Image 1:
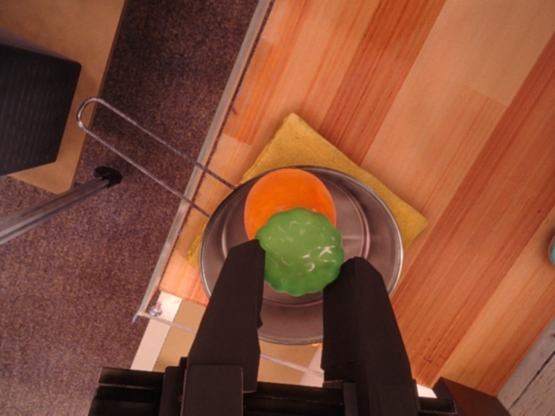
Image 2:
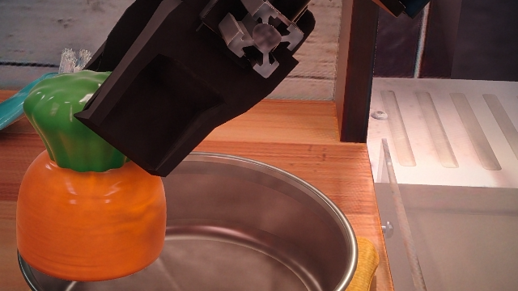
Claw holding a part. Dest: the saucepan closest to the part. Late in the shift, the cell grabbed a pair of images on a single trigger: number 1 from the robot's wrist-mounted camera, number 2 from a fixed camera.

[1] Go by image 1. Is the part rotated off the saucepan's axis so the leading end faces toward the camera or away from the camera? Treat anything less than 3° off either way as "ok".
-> toward

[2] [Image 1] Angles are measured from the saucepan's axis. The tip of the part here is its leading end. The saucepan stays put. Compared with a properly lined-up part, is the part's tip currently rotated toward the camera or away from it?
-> The tip is rotated 5° toward the camera.

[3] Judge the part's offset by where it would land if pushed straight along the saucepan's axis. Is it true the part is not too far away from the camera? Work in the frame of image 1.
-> Yes

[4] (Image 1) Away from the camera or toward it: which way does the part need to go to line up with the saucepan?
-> away

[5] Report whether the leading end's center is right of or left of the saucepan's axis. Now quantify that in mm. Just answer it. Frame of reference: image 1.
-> 0.0 mm
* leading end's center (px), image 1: x=288, y=210
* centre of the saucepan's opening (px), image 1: x=301, y=264
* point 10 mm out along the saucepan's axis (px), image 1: x=303, y=274
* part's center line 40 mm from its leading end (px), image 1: x=298, y=257
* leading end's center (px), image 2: x=91, y=242
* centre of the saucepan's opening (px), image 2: x=191, y=232
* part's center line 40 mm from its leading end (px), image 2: x=95, y=100
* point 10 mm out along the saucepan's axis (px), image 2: x=191, y=202
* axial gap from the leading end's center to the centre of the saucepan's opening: 7.9 mm
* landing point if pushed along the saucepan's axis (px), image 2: x=93, y=267
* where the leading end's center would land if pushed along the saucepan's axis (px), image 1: x=287, y=205

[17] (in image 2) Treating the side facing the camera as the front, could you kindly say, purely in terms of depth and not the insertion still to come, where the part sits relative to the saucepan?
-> In front of it

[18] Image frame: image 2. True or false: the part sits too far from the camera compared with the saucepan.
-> False
